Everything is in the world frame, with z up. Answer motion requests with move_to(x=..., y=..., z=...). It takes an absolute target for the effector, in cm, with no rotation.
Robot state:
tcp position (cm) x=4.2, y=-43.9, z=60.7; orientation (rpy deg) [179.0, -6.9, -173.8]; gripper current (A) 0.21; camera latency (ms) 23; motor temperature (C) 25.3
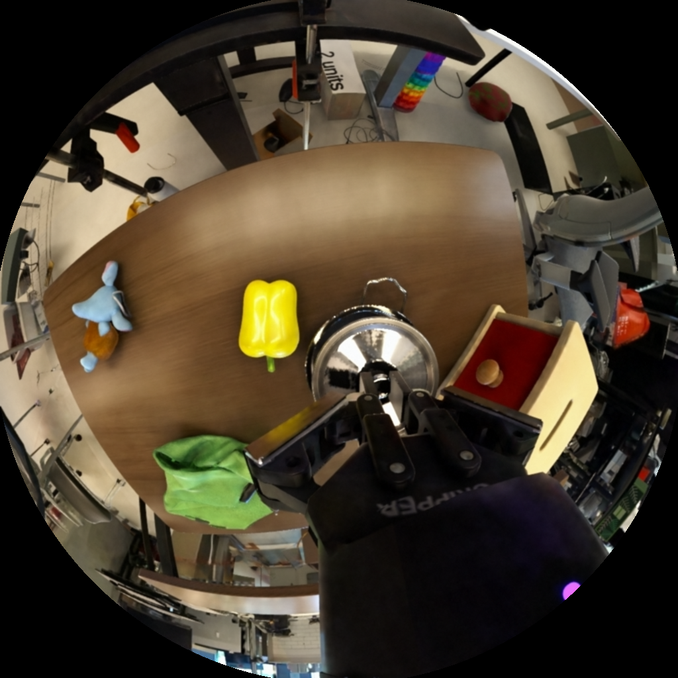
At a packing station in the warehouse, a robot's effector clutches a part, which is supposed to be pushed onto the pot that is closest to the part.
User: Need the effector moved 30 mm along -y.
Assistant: move_to(x=4.2, y=-46.9, z=60.7)

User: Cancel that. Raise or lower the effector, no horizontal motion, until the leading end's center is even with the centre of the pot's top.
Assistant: move_to(x=4.2, y=-43.9, z=59.2)

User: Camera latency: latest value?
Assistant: 23 ms
